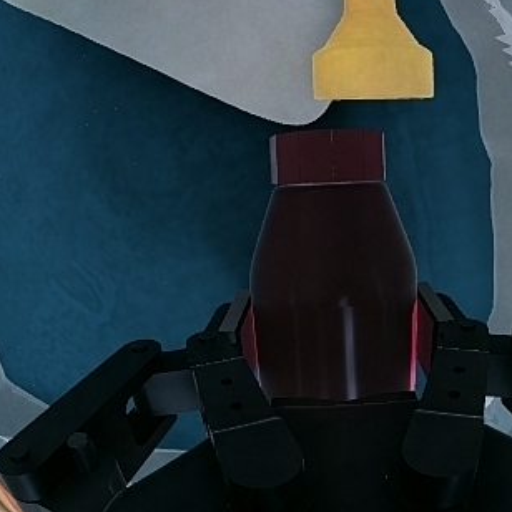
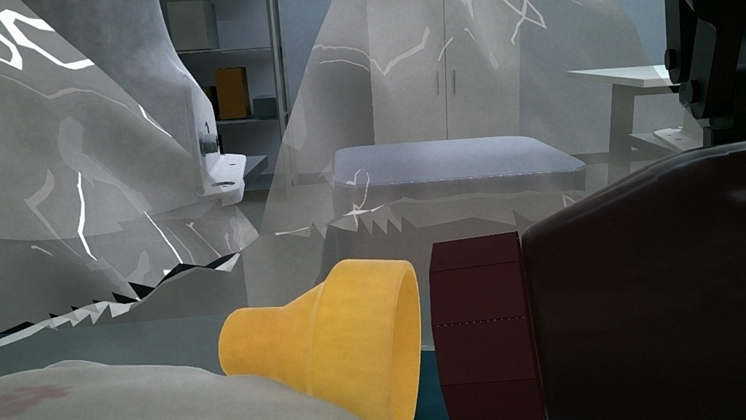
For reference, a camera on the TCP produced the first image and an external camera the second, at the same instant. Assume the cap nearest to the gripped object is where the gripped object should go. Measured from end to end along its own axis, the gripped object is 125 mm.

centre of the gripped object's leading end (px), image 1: (327, 134)
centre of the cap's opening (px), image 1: (373, 97)
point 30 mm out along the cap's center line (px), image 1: (375, 179)
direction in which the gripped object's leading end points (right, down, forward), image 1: [-0.05, -0.99, -0.11]
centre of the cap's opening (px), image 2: (407, 353)
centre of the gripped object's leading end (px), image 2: (450, 335)
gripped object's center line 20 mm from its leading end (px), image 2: (558, 325)
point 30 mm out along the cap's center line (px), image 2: (541, 360)
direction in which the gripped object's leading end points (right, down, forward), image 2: [-0.95, 0.15, 0.26]
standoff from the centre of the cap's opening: 1.21 cm
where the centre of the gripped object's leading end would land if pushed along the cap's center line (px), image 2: (389, 332)
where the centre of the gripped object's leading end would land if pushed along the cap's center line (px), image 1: (325, 98)

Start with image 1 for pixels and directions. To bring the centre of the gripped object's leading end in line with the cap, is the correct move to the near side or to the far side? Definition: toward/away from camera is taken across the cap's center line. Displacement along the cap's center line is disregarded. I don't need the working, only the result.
far side

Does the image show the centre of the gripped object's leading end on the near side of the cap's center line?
yes

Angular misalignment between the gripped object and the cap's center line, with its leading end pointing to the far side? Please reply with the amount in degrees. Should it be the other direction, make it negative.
9

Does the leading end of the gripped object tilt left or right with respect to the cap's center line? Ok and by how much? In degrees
left, 1°

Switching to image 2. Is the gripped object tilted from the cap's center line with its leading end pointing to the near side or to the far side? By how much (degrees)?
far side, 4°
